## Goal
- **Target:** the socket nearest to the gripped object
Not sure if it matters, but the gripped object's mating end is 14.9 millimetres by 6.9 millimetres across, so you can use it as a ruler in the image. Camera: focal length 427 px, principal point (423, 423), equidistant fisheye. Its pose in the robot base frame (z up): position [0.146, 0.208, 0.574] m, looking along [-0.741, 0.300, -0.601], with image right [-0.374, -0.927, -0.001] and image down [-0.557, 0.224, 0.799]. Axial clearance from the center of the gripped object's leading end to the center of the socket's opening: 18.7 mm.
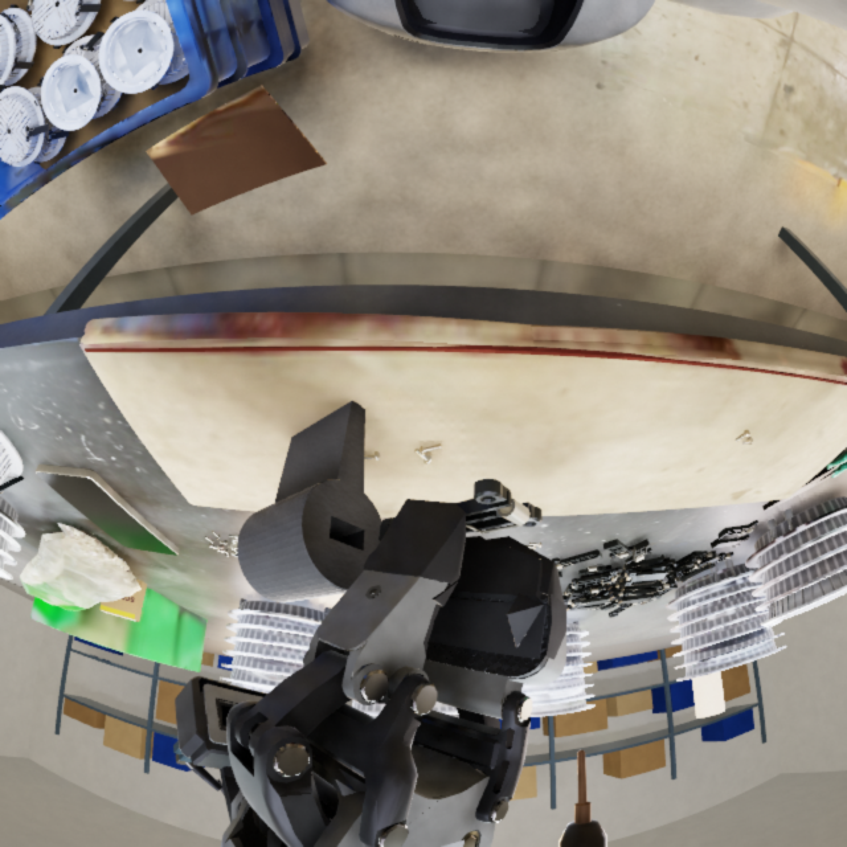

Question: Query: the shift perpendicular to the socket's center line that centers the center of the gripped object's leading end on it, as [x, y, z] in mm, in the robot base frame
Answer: [4.6, 1.4, -3.7]
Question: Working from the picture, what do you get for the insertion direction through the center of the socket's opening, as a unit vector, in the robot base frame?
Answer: [-0.29, 0.96, 0.00]
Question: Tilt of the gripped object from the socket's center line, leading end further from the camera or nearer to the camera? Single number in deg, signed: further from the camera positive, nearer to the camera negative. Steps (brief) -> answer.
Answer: Leading end at (394, 536)
30 mm back along its center line: (467, 521)
If it were straight, that would be at (468, 512)
The difference has a component of 3.1 px nearer to the camera
At about 1.64 px/mm, that's 3.1 / 1.64 = 1.9 mm
Its tail end leans asin(1.9 / 30) = 4° that way, so its leading end points further from the camera
Final answer: +4
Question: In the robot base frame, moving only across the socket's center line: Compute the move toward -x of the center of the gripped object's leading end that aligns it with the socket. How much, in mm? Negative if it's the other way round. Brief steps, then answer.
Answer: Move toward the bottom of the picture ≈ -5.6 mm, along [-0.48, -0.14, 0.87]
Move further from the camera ≈ -2.3 mm, along [-0.83, -0.25, -0.50]
x: -5.6 × -0.48 + -2.3 × -0.83 = 4.6 mm
Final answer: -4.6
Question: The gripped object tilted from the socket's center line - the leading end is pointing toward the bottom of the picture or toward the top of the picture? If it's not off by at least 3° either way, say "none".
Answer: up
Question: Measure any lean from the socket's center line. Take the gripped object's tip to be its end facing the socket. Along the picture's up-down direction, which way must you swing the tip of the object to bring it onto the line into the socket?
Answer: Downward
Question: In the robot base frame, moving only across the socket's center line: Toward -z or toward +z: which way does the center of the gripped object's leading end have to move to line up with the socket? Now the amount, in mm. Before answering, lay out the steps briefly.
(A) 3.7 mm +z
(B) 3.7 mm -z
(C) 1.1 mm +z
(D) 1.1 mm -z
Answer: Move toward the bottom of the picture ≈ -5.6 mm, along [-0.48, -0.14, 0.87]
Move further from the camera ≈ -2.3 mm, along [-0.83, -0.25, -0.50]
z: -5.6 × 0.87 + -2.3 × -0.5 = -3.7 mm
Final answer: B
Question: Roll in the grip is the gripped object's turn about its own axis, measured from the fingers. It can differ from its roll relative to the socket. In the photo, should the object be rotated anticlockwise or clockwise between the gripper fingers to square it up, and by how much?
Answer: It should be rotated 7° clockwise between the fingers.
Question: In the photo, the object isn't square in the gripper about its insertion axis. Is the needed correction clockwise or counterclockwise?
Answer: Clockwise
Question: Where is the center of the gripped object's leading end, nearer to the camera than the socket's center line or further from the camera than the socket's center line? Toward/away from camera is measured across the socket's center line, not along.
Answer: further
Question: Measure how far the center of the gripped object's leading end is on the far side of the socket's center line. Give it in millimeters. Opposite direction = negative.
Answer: +2.3
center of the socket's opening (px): (347, 533)
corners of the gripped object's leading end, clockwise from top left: (379, 520), (409, 532), (408, 550), (377, 539)
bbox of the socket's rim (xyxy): [329, 515, 364, 550]
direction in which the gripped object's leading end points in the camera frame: [-0.77, 0.30, 0.57]
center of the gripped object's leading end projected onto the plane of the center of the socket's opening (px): (356, 547)
